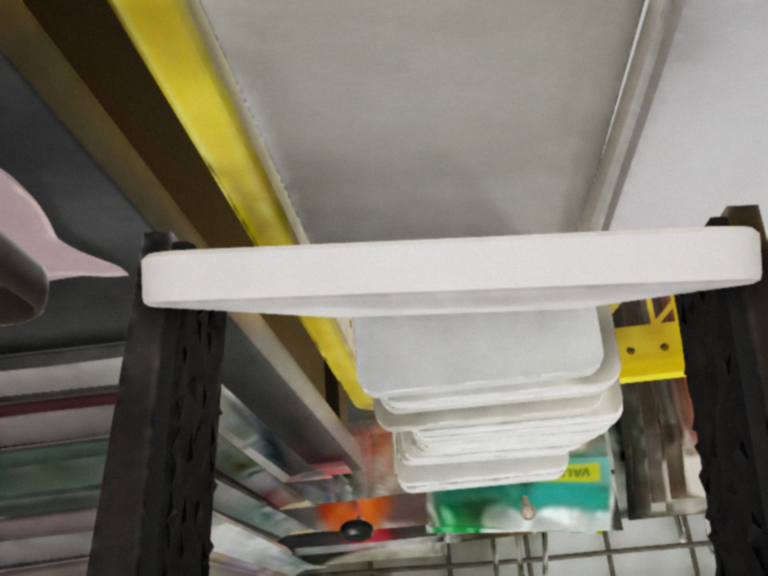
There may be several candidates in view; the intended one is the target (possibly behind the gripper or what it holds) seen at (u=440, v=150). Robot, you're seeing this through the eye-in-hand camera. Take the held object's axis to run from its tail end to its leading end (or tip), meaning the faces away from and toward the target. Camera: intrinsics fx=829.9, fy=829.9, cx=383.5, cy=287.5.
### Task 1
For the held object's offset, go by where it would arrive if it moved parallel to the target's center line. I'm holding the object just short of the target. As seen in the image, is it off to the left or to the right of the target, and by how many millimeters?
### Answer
To the left, 1.3 mm
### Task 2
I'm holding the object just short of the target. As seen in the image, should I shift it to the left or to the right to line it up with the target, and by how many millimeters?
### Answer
To the right, 1.3 mm
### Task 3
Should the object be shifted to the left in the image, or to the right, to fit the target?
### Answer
It should be shifted to the right.
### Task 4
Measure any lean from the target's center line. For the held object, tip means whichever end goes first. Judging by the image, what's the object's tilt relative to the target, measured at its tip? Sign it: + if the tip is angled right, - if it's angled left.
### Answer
4°
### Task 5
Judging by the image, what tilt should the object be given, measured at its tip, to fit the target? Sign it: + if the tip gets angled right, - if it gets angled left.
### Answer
-4°
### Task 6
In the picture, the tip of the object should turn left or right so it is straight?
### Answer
left
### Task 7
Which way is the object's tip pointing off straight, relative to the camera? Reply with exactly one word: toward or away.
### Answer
toward
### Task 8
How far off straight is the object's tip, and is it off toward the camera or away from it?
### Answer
19°, toward the camera
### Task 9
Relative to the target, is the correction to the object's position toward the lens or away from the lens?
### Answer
Toward the lens
